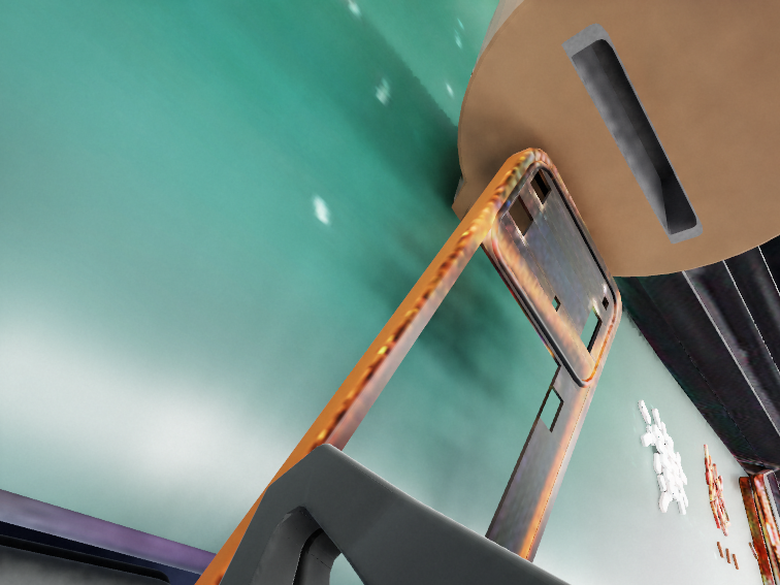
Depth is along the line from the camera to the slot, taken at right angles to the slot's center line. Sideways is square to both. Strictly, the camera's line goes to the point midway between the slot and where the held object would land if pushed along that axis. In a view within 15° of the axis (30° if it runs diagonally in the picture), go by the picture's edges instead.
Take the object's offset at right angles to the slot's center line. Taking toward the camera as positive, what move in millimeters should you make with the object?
23.2 mm
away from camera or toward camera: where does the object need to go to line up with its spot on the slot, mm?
toward camera, 23.2 mm
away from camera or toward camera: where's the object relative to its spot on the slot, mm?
away from camera, 23.2 mm
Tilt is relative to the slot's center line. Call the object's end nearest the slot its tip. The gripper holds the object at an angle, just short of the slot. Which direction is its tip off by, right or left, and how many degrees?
Right, 15 degrees
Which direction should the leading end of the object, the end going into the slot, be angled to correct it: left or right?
left
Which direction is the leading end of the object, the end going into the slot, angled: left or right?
right
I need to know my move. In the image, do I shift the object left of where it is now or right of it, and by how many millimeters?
Right of it, 21.3 mm
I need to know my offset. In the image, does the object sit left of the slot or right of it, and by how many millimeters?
Left of it, 21.3 mm
